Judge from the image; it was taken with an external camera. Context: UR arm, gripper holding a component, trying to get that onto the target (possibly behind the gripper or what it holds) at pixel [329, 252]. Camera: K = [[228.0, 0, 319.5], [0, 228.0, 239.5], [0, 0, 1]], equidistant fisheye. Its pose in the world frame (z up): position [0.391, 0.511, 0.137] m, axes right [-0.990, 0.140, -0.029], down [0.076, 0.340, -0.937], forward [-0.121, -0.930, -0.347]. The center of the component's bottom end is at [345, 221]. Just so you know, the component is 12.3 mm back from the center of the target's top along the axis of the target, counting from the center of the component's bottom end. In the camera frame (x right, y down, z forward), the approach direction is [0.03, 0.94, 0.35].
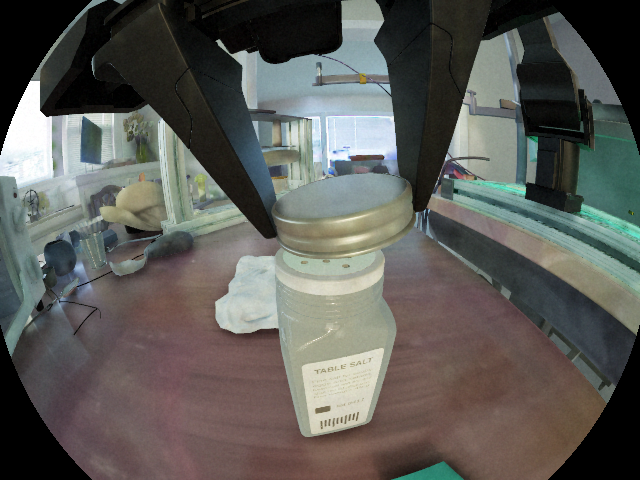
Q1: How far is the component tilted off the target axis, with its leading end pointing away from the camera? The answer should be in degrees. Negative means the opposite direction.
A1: 8

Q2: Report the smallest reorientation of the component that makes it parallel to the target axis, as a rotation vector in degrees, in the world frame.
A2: [6, -12, 0]

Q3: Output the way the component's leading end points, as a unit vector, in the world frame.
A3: [-0.20, -0.10, -0.97]

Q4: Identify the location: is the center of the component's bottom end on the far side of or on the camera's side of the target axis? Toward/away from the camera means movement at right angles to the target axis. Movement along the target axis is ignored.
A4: Camera's side

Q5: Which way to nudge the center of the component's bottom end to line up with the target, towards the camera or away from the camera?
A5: Away

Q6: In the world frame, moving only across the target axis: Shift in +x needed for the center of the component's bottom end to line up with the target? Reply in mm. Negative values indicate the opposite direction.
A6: 4.5

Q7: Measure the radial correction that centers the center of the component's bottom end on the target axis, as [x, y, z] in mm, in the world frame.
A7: [4.5, -4.5, 0.0]

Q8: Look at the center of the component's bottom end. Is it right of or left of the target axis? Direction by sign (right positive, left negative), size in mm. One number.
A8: 5.3

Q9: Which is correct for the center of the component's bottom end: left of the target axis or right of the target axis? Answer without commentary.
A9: Right
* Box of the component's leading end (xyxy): [277, 196, 416, 262]
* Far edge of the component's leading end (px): [342, 199]
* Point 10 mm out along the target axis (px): [329, 225]
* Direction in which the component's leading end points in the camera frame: [0.21, 0.86, 0.46]
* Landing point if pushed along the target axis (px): [345, 256]
